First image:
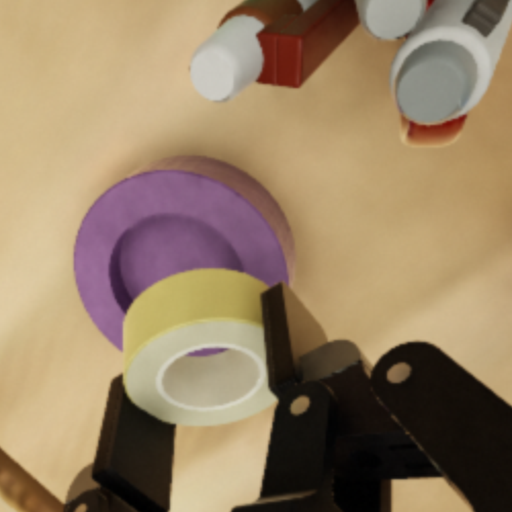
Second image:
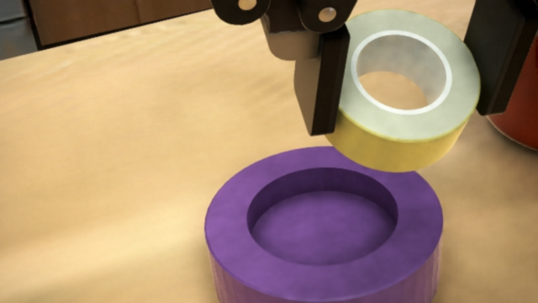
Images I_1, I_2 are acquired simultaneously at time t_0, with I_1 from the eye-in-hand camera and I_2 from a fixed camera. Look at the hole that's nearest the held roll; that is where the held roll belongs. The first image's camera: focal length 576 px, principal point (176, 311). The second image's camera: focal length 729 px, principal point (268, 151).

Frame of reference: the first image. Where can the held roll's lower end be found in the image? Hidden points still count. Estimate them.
(203, 327)
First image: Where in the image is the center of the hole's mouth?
(175, 282)
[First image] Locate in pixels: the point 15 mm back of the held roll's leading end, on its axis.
(209, 369)
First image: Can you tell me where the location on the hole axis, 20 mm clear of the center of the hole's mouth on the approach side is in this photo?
(158, 306)
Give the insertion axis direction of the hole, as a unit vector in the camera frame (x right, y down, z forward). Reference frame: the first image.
[0.28, -0.44, 0.85]
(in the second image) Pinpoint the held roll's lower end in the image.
(387, 106)
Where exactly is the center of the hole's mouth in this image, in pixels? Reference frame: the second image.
(321, 212)
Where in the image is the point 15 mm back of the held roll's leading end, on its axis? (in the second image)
(398, 77)
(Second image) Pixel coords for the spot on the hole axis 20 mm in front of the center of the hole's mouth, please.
(318, 164)
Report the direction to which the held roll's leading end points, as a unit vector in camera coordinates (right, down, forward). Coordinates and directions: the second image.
[-0.08, 0.48, 0.87]
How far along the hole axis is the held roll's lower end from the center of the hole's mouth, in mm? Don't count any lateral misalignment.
42 mm
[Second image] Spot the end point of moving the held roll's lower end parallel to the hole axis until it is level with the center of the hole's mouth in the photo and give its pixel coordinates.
(386, 213)
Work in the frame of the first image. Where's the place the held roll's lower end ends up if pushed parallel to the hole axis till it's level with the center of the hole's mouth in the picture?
(233, 270)
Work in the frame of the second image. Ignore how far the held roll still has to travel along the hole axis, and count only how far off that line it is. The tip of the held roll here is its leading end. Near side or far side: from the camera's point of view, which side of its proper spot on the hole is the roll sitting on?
Near side
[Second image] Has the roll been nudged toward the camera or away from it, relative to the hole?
Toward it
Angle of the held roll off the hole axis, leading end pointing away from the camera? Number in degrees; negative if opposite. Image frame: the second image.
+26
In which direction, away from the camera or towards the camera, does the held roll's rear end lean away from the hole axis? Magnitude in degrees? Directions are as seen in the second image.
towards, 26 degrees
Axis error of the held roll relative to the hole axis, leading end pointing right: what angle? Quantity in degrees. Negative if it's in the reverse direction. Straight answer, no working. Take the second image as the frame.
-11
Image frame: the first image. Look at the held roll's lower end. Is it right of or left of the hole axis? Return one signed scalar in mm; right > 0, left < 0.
+21
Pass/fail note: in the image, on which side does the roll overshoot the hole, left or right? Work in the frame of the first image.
Right
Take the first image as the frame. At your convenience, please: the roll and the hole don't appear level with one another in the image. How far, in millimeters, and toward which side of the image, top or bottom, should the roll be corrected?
Toward the bottom, 7 mm
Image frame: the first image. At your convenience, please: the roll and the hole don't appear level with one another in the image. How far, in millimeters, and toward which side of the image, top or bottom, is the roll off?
Toward the top, 7 mm
